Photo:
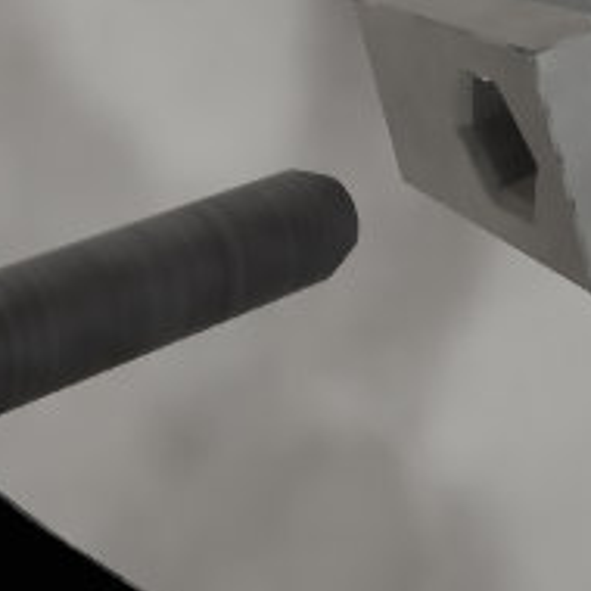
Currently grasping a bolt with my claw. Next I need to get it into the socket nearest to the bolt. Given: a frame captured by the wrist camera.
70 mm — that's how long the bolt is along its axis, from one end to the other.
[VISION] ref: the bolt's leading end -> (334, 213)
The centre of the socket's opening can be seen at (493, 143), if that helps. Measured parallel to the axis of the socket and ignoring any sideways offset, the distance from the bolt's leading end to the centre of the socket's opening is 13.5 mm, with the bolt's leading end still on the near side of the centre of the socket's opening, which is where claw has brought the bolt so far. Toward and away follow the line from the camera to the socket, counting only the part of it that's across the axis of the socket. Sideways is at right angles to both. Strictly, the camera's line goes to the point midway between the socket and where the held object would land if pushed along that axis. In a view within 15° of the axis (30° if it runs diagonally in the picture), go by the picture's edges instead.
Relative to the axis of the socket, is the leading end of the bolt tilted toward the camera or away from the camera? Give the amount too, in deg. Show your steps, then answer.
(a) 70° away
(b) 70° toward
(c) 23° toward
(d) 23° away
If it were straight, the bolt would be seen about 75° from end-on
It's seen about 52° from end-on
Its back end leans 75 - 52 = 23° toward the camera, so its leading end points away from the camera
=> d
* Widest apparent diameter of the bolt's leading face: 98 px
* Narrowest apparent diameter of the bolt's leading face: 57 px
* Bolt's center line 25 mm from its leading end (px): (29, 328)
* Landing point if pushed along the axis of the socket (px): (495, 147)
